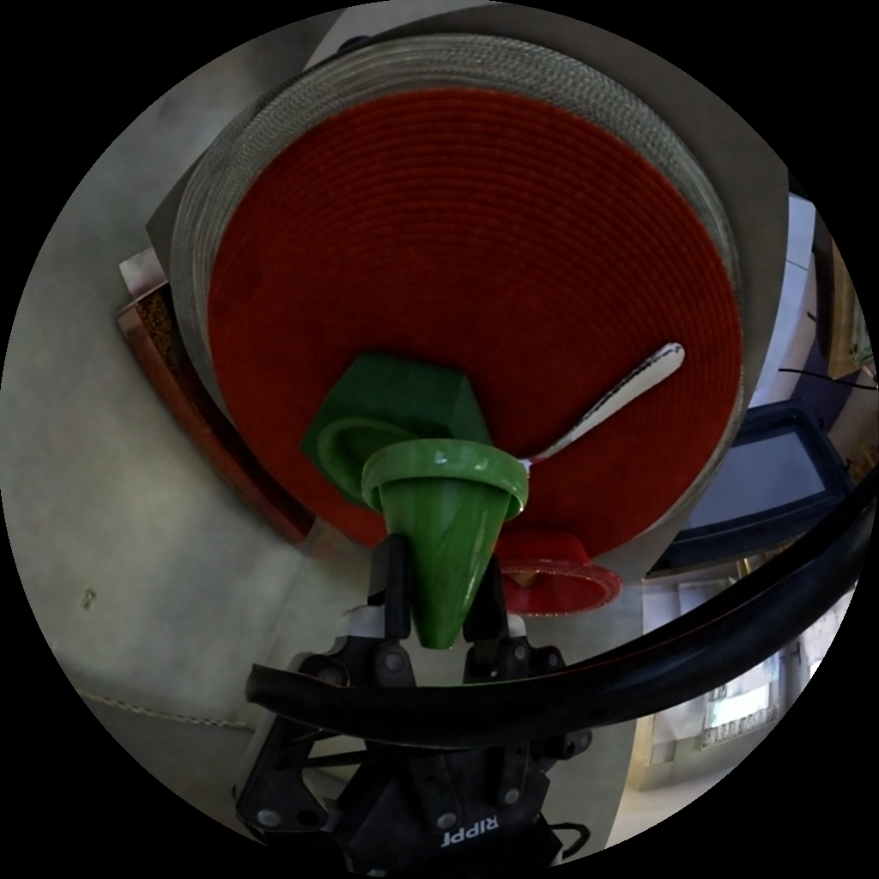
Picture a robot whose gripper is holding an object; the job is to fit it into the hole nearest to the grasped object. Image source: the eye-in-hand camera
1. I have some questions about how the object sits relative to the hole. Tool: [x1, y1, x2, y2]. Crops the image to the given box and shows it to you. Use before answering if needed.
[330, 270, 790, 730]
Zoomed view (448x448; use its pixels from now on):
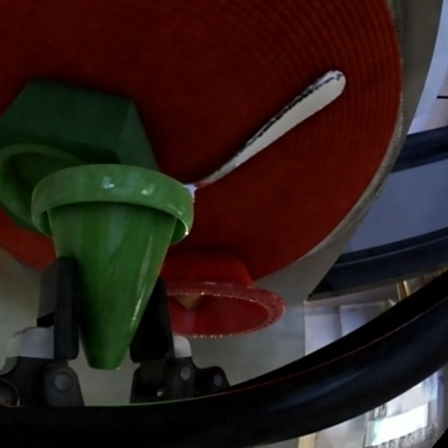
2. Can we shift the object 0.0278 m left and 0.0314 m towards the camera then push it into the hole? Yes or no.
No. That move goes the wrong way. Tilt the object's back end 13 degrees left and 9 degrees towards the camera, pivoting on its leading end. Shift the object 0.0278 m left and 0.0314 m away from the camera. Then guide it straight in.
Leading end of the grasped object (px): [112, 204]
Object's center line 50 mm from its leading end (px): [106, 319]
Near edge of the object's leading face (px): [141, 164]
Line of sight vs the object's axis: 66 degrees
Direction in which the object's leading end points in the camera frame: [0.05, -0.85, 0.52]
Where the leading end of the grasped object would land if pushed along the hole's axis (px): [117, 185]
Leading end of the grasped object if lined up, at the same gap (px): [46, 215]
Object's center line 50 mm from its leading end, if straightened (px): [81, 311]
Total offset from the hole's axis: 0.0419 m
